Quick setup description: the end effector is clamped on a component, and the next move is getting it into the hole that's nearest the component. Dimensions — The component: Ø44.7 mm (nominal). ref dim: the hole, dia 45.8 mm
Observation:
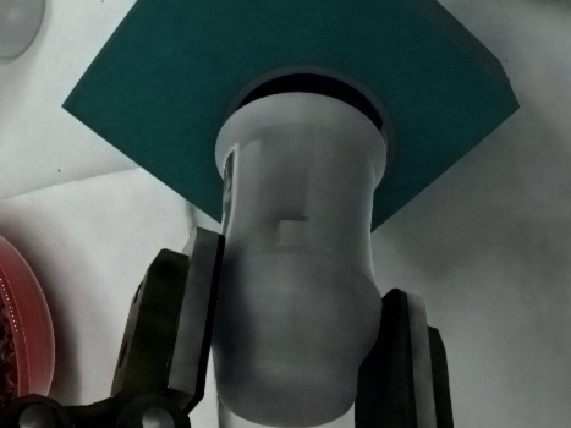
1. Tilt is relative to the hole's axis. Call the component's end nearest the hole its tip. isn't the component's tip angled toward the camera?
yes

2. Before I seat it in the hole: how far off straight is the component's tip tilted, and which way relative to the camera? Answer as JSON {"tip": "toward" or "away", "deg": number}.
{"tip": "toward", "deg": 13}

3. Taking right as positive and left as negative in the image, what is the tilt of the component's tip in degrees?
-4°

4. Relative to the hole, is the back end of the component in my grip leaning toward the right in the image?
Yes

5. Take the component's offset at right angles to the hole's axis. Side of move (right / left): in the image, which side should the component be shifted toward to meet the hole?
Right

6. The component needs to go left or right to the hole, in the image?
Right

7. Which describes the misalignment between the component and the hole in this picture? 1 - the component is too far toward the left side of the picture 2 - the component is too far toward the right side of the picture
1

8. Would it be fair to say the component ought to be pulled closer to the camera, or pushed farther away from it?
pushed
